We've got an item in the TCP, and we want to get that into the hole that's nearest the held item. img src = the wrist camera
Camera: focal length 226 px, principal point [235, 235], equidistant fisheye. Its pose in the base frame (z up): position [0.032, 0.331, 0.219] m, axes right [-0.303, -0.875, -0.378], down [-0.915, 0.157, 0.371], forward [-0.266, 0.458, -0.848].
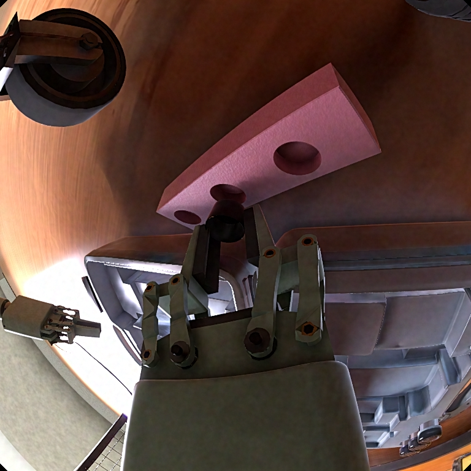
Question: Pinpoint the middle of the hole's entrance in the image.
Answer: [228, 195]
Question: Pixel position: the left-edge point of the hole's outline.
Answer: [209, 191]
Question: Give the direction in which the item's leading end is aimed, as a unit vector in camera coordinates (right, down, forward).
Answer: [0.16, -0.75, 0.64]
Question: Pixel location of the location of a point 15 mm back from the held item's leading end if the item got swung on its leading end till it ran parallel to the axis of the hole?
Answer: [225, 228]
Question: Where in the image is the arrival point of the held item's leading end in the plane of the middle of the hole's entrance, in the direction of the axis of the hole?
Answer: [232, 198]
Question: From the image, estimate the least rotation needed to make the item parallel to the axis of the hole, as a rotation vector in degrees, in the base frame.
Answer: [-7, -14, -4]
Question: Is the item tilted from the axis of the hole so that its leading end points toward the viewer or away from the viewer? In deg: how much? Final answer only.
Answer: away, 16.3°
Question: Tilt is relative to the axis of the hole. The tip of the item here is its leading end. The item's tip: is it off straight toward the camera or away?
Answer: Away, by 16.3°.
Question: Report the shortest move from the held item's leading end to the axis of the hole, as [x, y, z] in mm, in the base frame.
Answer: [3.9, 0.8, 3.4]
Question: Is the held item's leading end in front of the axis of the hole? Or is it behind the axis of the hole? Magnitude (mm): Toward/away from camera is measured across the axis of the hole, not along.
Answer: behind, 4 mm
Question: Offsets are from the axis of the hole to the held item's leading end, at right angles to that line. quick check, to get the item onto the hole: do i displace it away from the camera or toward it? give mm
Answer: toward the camera, 4 mm
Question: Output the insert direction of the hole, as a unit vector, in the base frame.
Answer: [0.67, -0.11, -0.74]
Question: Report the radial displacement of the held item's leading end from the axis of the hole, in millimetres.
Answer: 5 mm
